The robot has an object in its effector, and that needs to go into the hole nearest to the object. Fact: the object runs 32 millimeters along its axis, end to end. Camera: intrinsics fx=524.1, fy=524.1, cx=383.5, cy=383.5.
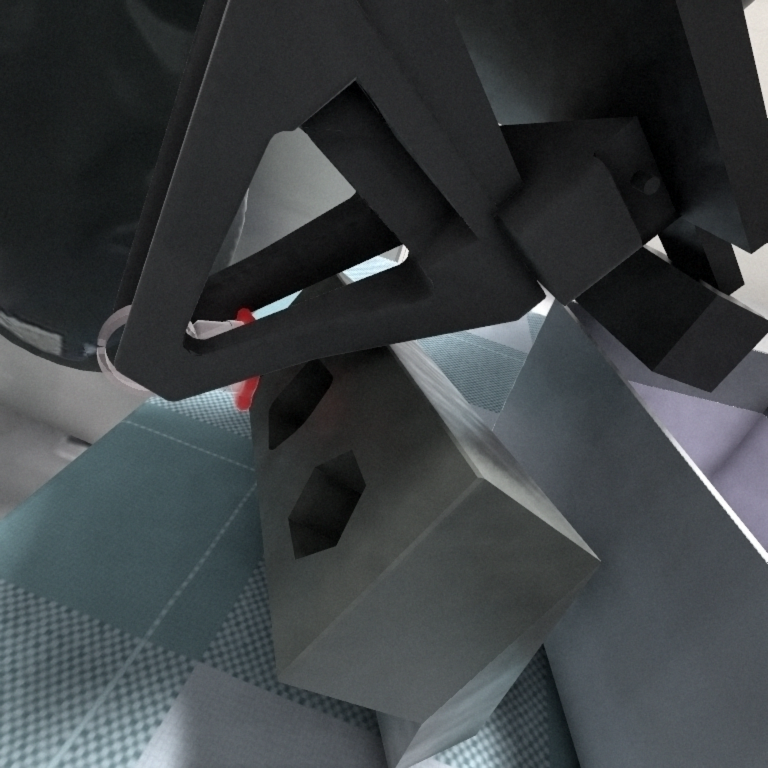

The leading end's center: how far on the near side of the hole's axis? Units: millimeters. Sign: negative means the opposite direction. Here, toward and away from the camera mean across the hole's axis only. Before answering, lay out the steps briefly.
Leading end at (252, 357), hole at (296, 400)
Gap along the axis ≈ 12.4 mm
Pushed straight in, it lands at (293, 384)
Its miss has a component of 11.8 px to the far side
Scale that way ≈ 1.61 px/mm
Offset = 11.8 / 1.61 = 7.3 mm
Answer: -7.3
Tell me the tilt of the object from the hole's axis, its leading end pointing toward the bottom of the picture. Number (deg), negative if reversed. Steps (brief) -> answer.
Leading end at (252, 357)
30 mm back along its center line: (108, 346)
If it were straight, that would be at (133, 279)
The difference has a component of 70.6 px toward the bottom of the picture
At about 4.89 px/mm, that's 70.6 / 4.89 = 14.4 mm
Its back end leans asin(14.4 / 30) = 29° that way, so its leading end points toward the top of the picture
Answer: -29
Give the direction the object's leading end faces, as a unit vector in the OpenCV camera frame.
[0.87, 0.05, 0.49]
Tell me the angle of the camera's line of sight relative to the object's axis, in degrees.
75
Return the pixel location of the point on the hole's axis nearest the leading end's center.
(253, 372)
